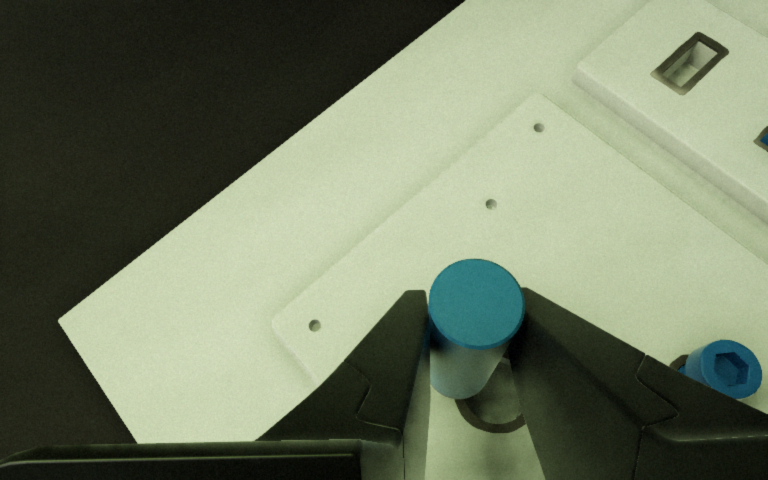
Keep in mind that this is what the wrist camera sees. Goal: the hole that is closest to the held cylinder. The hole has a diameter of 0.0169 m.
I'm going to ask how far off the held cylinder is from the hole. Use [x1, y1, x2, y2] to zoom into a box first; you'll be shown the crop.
[270, 210, 540, 480]
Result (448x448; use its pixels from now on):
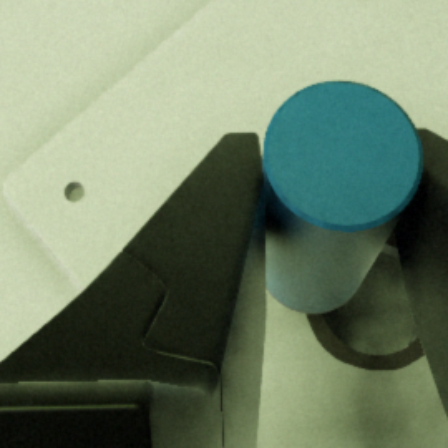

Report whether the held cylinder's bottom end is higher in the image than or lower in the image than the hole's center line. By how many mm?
4.6 mm higher

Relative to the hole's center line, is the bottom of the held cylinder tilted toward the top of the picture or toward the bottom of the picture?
Down

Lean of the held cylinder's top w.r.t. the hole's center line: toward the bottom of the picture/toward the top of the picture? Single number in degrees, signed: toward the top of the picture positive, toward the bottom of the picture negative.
3

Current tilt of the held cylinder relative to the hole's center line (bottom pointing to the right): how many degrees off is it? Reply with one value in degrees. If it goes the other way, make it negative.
-2

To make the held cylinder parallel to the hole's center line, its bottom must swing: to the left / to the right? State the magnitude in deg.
2 deg right
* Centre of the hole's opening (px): [374, 296]
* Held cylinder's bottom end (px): [310, 259]
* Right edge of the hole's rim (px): [431, 296]
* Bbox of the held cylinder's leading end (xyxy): [256, 207, 364, 314]
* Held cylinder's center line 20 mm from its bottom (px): [320, 225]
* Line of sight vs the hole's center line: 9 deg
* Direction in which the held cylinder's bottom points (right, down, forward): [0.05, 0.43, 0.90]

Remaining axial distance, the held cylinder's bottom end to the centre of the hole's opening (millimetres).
Can't tell exactly from nearly end-on: probably 1 to 16 mm. A side view would help.
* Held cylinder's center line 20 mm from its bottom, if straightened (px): [316, 234]
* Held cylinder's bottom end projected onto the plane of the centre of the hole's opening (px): [308, 266]
